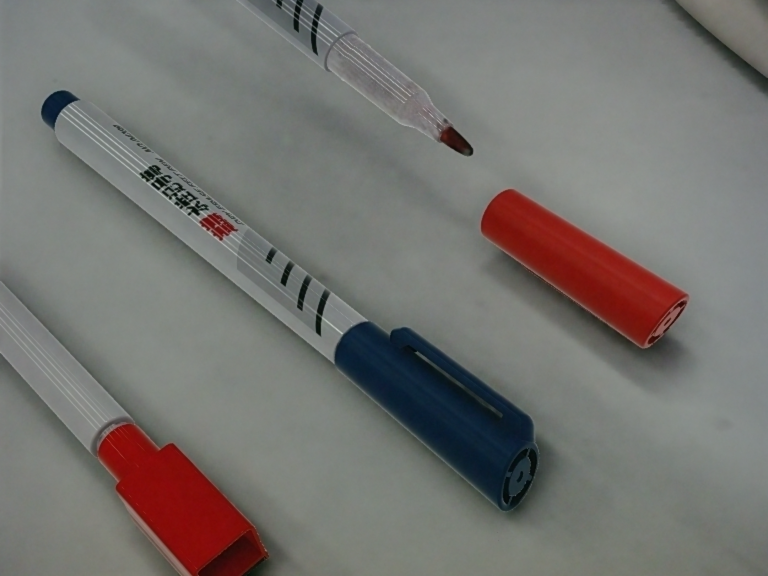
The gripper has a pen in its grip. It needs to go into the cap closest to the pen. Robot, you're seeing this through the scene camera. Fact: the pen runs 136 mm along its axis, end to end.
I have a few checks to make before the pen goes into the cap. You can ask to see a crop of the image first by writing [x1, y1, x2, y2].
[310, 20, 570, 280]
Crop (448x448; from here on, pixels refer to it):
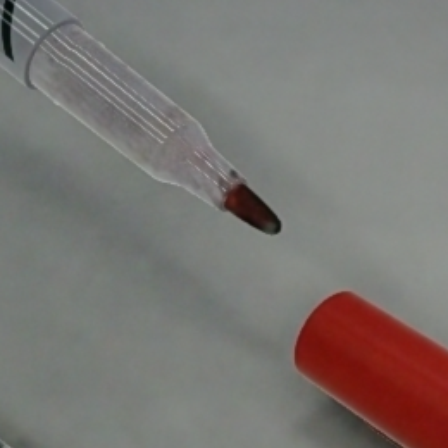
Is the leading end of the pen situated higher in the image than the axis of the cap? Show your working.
Leading end at (279, 231), cap at (326, 333)
Gap along the axis ≈ 9.3 mm
Pushed straight in, it lands at (339, 268)
Its miss has a component of 61.5 px toward the top of the picture
Scale that way ≈ 9.12 px/mm
Offset = 61.5 / 9.12 = 6.7 mm
Answer: yes
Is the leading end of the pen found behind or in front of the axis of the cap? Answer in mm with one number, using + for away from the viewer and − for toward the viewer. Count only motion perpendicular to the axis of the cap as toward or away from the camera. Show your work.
Leading end at (279, 231), cap at (326, 333)
Gap along the axis ≈ 9.3 mm
Pushed straight in, it lands at (339, 268)
Its miss has a component of 24.2 px toward the viewer
Scale that way ≈ 4.73 px/mm
Offset = 24.2 / 4.73 = 5.1 mm
Answer: -5.1
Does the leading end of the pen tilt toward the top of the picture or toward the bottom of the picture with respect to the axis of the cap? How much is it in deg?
down, 6 degrees
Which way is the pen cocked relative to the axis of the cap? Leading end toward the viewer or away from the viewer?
away
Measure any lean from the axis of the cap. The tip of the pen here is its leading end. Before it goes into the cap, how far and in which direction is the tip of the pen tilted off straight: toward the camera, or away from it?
11° away from the camera
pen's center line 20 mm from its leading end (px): (152, 131)
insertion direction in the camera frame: [0.67, 0.50, -0.55]
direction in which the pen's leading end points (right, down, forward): [0.70, 0.61, -0.37]
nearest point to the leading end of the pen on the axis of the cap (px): (268, 295)
